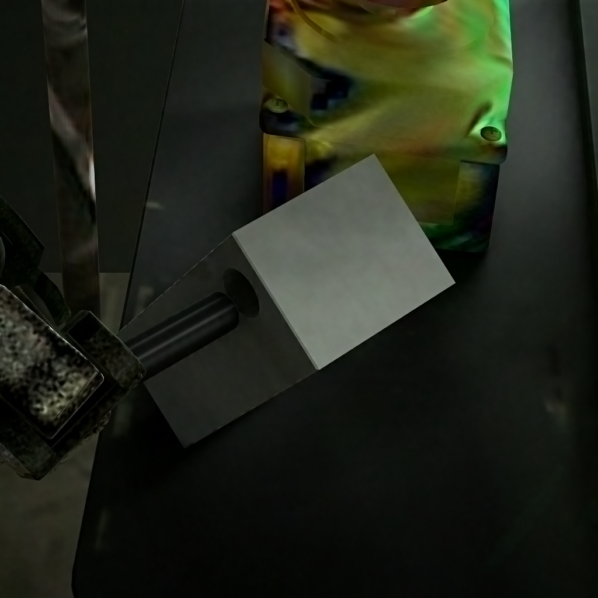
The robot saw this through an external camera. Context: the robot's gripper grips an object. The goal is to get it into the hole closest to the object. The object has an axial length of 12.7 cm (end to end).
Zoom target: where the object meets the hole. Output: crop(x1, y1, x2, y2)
crop(130, 210, 310, 390)
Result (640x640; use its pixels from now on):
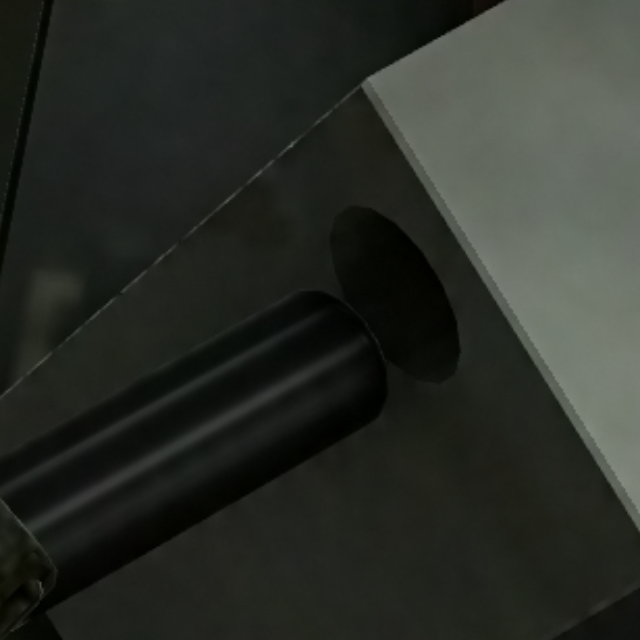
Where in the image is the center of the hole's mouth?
(394, 294)
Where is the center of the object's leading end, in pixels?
(350, 348)
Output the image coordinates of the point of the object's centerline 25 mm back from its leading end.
(73, 505)
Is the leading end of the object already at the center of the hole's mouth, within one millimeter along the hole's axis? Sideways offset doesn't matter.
no
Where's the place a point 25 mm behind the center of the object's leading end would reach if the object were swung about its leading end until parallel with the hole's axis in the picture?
(71, 512)
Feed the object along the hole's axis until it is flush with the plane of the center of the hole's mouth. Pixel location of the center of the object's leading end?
(392, 323)
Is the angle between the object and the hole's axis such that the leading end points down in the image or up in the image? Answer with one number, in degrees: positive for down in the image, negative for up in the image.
0.8
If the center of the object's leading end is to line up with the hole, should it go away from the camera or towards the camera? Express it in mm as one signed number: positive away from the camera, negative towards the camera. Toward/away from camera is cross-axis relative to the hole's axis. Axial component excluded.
-2.5
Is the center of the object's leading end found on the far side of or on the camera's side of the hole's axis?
far side
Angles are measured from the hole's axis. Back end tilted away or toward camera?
toward
